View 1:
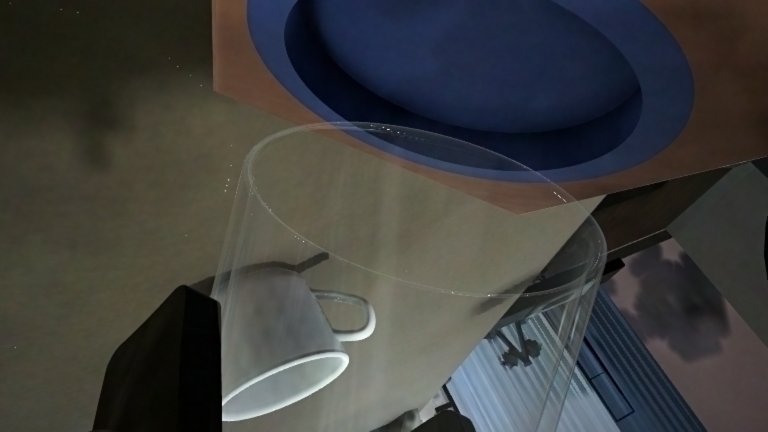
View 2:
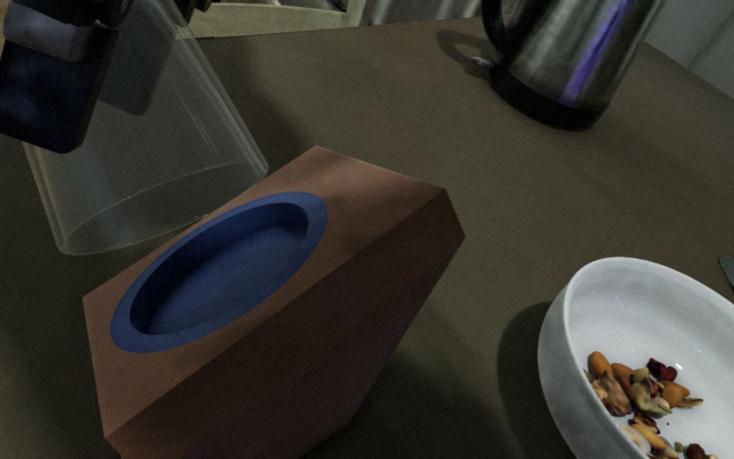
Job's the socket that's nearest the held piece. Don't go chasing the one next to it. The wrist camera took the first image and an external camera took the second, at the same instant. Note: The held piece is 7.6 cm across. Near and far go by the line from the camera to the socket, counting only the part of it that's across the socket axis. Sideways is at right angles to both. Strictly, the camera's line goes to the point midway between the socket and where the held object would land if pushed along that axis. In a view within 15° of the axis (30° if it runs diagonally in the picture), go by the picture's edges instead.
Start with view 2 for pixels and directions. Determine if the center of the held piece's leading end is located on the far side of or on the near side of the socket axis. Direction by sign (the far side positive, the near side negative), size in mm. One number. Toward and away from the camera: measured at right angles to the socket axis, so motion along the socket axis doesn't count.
-1.8
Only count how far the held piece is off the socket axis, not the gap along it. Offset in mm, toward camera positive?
1.8 mm
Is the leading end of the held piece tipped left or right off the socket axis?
Left
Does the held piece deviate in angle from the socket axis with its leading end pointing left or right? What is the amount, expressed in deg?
10 degrees left
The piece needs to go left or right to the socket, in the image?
Right
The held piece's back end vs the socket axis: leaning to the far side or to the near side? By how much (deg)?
3 degrees to the far side
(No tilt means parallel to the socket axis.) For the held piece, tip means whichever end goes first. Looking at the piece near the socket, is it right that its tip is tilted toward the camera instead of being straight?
Yes
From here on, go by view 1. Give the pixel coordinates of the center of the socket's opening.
(450,98)
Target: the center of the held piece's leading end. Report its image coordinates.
(414,230)
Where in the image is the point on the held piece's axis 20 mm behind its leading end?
(390,319)
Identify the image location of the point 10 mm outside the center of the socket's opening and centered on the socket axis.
(438,138)
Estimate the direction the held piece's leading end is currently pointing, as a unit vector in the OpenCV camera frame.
[0.26, -0.88, 0.40]
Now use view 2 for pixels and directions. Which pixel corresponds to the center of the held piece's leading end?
(168,203)
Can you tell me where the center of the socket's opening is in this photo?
(219,261)
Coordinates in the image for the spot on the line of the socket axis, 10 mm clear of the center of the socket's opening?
(205,241)
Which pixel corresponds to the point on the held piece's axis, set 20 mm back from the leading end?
(144,150)
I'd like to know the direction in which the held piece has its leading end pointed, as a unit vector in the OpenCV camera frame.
[0.28, 0.88, 0.37]
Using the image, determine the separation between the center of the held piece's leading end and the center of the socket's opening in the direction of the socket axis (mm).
30.6
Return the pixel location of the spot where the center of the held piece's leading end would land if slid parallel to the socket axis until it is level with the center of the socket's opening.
(213,267)
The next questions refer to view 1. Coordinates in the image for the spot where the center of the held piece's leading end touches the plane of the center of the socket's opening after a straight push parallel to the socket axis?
(450,106)
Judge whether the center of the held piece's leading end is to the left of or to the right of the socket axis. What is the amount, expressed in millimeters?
0.6 mm right
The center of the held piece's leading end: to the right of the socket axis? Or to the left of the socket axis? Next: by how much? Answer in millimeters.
0.6 mm right
